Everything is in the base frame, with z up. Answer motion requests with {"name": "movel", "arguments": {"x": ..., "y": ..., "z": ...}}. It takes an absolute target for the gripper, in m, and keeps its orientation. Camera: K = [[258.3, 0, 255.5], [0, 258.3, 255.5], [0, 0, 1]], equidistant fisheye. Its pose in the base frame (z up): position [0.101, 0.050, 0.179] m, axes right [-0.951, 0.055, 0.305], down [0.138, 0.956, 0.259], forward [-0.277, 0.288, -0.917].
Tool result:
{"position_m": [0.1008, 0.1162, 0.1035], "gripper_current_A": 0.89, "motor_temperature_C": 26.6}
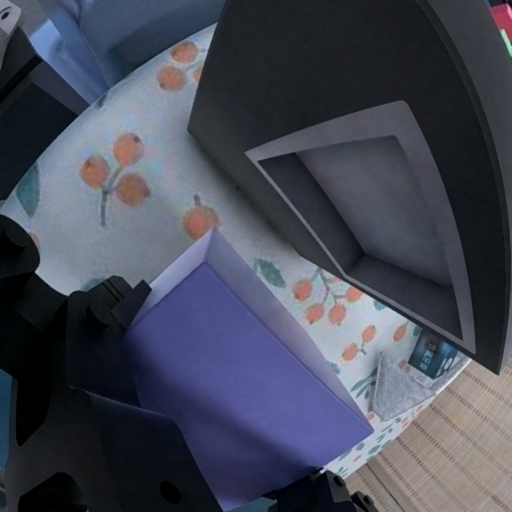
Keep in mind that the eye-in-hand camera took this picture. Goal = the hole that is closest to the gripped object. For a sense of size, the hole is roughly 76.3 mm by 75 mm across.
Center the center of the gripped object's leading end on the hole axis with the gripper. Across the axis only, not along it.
{"name": "movel", "arguments": {"x": 0.1006, "y": 0.1165, "z": 0.1055}}
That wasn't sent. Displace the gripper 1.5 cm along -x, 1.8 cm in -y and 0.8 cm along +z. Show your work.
Now at [0.1008, 0.1162, 0.1035]
Move by [-0.0150, -0.0180, 0.0080]
x: 0.1008 - 0.0150 = 0.0858
y: 0.1162 - 0.0180 = 0.0982
z: 0.1035 + 0.0080 = 0.1115
Answer: {"name": "movel", "arguments": {"x": 0.0858, "y": 0.0982, "z": 0.1115}}
